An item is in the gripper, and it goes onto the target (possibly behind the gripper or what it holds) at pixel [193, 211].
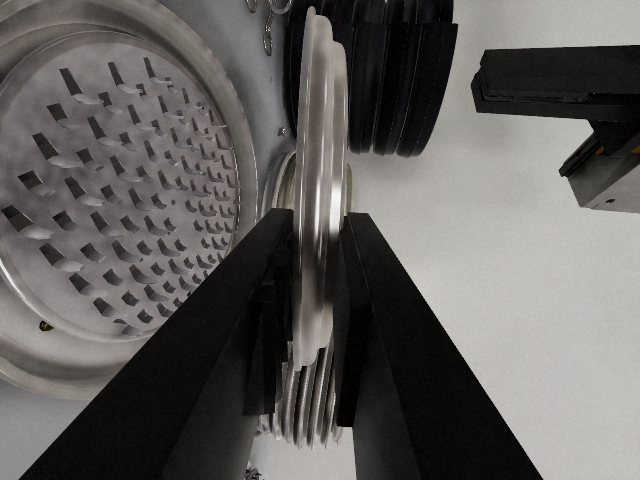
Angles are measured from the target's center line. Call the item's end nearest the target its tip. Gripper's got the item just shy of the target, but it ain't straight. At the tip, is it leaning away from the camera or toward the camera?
Toward
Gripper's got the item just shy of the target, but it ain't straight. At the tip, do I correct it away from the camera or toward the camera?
Away
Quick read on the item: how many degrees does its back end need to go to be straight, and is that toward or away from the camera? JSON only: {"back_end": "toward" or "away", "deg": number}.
{"back_end": "toward", "deg": 11}
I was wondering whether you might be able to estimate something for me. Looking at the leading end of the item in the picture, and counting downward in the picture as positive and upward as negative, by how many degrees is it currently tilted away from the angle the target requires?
+3°
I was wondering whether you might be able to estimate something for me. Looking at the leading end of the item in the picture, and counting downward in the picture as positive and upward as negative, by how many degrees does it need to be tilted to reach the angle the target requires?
-3°
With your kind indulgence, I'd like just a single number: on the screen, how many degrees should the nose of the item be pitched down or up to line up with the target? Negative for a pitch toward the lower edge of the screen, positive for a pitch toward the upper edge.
+3°
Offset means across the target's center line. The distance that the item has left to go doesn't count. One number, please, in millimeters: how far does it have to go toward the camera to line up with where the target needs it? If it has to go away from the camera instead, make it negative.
+25.3 mm
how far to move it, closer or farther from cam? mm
closer, 25.3 mm
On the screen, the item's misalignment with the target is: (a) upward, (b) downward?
(a) upward
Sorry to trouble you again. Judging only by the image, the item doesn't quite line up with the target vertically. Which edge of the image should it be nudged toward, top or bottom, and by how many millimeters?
Bottom, 8.4 mm
